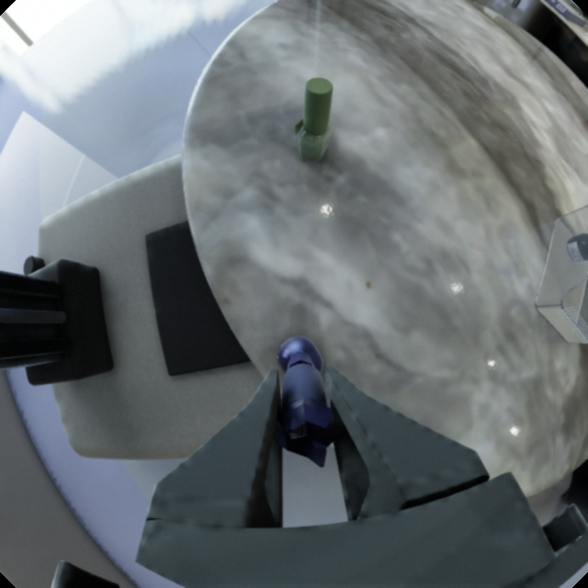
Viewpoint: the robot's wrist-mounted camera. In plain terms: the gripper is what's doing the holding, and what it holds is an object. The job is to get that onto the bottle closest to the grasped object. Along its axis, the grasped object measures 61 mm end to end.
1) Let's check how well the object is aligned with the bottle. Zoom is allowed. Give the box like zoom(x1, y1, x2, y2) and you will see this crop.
zoom(270, 350, 380, 460)
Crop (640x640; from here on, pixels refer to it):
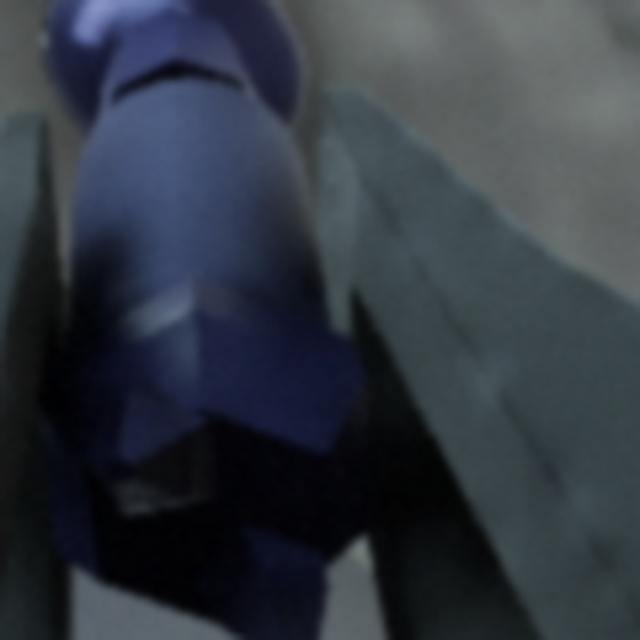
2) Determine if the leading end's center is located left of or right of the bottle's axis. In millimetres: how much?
Right, 1 mm
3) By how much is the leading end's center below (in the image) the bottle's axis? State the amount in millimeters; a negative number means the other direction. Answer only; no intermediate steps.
3
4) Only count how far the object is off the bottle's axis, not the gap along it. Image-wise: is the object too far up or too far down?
Too far down
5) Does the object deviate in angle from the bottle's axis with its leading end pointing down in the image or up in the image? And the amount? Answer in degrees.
Up, 8.4°
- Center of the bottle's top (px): (182, 144)
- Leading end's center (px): (189, 184)
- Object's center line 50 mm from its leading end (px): (208, 477)
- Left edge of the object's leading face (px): (73, 184)
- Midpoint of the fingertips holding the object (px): (185, 164)
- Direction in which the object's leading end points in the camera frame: [0.01, -0.06, 1.00]
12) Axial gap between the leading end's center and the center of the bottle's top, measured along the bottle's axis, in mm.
Can't tell exactly from nearly end-on: about 0 to 15 mm. A look from the side would help.
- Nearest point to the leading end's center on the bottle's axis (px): (182, 149)
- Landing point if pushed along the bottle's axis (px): (188, 178)
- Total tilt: 8.4°
